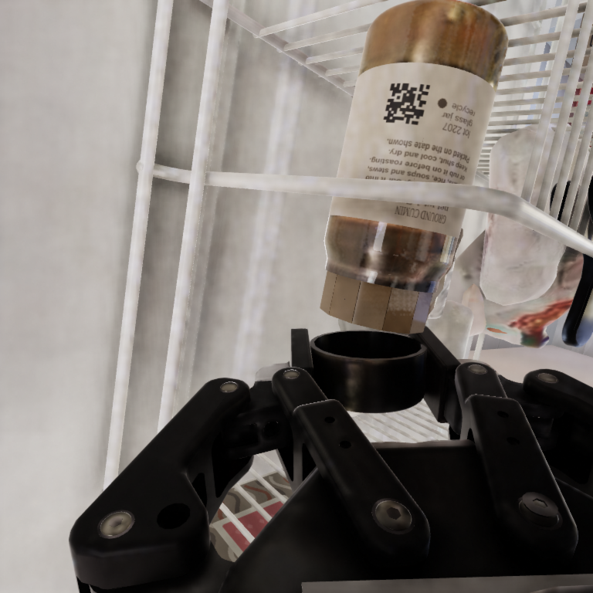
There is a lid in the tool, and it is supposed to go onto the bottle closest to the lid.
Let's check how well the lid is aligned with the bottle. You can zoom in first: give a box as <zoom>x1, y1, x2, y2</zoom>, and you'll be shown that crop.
<zoom>230, 200, 450, 420</zoom>
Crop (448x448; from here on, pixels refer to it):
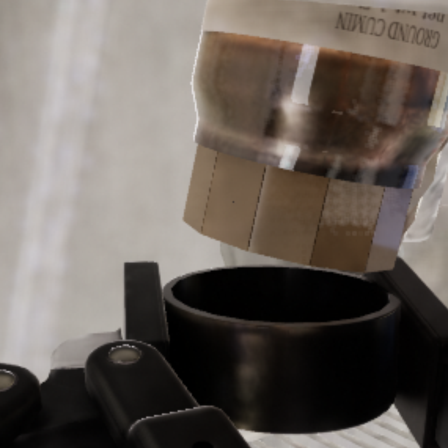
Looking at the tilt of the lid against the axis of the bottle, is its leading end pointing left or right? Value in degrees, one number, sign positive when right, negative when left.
-10.8
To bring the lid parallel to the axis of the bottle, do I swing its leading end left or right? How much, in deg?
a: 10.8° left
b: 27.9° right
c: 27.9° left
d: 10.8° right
d
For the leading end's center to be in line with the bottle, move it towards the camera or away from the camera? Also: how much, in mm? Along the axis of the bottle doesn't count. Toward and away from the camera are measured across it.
3 mm towards
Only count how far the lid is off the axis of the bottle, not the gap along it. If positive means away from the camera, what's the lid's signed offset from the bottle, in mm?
+3 mm
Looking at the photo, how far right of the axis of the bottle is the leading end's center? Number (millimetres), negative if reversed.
0
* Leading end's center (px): (278, 291)
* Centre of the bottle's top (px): (287, 240)
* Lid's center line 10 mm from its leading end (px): (277, 342)
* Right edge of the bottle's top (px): (394, 264)
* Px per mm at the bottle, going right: 5.6
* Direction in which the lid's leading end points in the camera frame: [-0.01, -0.99, -0.15]
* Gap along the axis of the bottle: 10 mm
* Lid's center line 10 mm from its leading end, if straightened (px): (267, 341)
